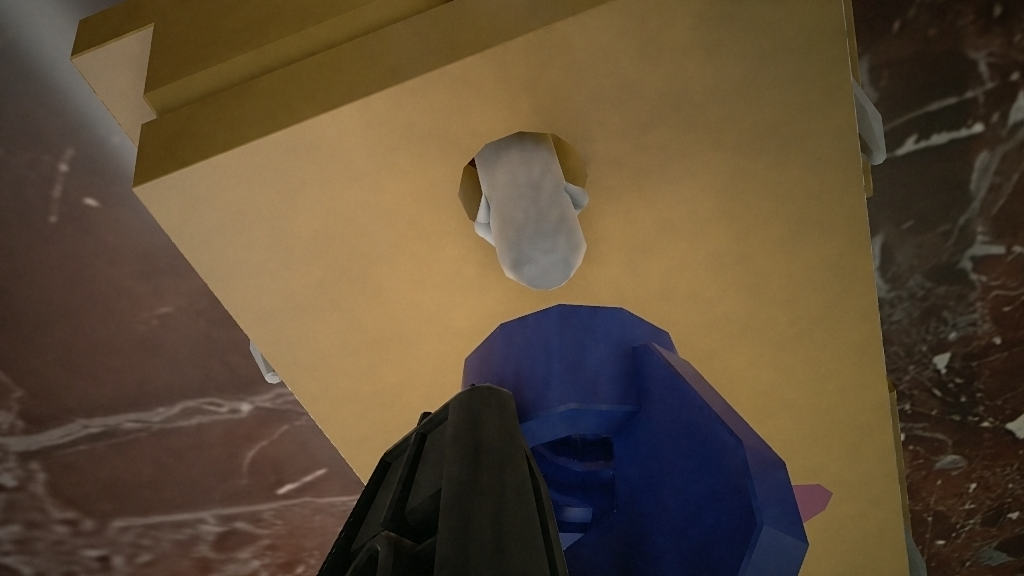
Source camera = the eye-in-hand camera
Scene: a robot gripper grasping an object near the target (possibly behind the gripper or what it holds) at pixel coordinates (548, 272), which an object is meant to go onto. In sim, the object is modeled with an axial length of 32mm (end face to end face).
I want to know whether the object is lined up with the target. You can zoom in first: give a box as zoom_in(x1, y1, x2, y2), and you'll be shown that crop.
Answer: zoom_in(250, 66, 760, 576)
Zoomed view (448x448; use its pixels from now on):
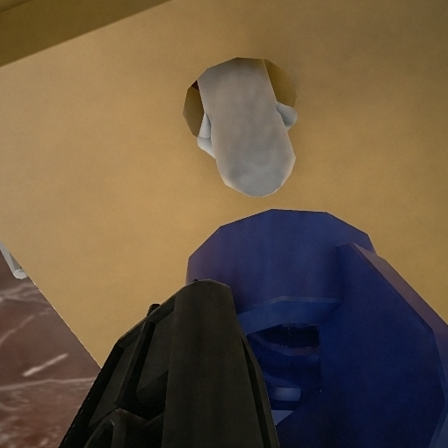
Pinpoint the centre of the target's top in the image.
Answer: [261, 181]
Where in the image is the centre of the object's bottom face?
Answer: [282, 276]
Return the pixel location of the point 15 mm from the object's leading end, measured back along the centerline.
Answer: [295, 391]
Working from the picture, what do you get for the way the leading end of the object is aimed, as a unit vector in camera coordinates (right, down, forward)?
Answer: [-0.04, -0.68, 0.73]
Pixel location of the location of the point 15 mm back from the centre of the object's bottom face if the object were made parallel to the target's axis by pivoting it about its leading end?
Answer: [314, 391]
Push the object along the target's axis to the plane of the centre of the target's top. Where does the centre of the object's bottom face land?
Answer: [261, 200]
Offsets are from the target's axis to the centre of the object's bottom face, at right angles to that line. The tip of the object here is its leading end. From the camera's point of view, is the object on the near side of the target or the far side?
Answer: The far side.
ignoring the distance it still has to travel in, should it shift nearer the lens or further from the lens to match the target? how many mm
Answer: nearer the lens, 3.0 mm
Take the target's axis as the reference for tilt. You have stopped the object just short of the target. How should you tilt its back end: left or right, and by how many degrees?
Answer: Right, 7°
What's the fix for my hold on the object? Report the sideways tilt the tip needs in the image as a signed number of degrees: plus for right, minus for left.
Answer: -7°
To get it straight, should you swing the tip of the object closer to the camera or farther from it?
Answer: closer
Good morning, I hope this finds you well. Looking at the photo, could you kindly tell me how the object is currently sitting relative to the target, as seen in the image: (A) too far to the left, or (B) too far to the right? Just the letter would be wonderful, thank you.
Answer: A
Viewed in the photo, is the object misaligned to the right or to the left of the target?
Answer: Left
